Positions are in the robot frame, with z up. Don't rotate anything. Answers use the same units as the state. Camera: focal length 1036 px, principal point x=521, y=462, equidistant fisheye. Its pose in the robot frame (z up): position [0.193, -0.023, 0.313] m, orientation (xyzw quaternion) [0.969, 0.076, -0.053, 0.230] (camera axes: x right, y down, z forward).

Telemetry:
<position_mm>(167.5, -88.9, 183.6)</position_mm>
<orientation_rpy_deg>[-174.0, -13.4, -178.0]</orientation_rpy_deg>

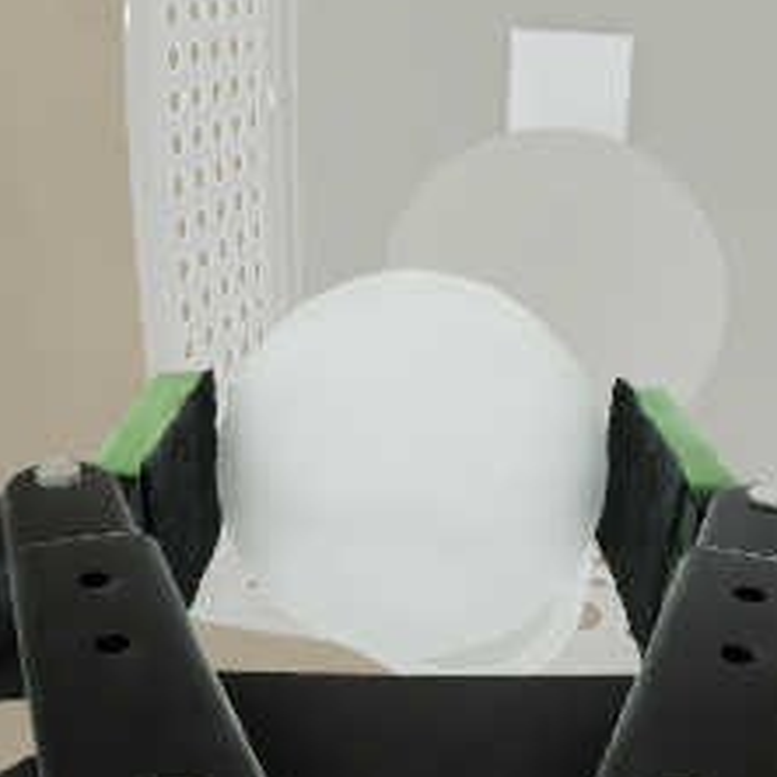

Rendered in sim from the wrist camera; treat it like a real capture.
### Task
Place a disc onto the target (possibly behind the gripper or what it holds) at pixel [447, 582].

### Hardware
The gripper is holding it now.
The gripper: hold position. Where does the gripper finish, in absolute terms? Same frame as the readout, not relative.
(167.5, -88.9, 183.6)
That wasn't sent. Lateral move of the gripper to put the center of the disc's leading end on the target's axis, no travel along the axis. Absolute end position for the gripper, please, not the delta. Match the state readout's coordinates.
(173.2, -116.2, 183.6)
